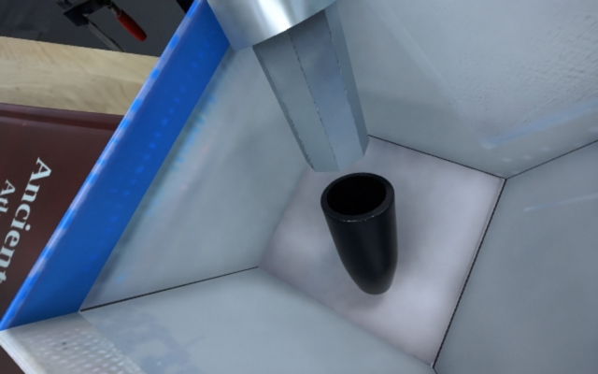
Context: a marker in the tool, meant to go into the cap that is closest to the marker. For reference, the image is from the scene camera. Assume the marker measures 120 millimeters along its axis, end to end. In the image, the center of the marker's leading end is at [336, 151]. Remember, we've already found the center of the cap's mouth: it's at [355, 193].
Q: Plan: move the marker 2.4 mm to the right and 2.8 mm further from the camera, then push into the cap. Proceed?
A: No. Tilt the marker's tail end 5.1° to the right and 4.4° further from the camera, pivoting on its leading end. Then make that move, and push it straight in.
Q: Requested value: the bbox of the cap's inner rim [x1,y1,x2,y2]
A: [326, 176, 386, 215]
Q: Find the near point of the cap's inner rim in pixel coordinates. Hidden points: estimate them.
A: [360, 214]
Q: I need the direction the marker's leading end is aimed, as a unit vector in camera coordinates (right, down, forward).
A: [0.38, 0.69, 0.62]
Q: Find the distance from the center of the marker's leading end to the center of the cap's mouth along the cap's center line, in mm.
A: 17.8
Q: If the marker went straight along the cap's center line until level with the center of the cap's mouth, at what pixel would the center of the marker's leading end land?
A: [348, 201]
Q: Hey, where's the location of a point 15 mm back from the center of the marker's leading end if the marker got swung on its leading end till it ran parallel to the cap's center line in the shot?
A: [322, 92]
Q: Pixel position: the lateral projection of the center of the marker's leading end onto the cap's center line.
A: [344, 143]
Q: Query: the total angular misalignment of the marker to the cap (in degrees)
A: 6.7
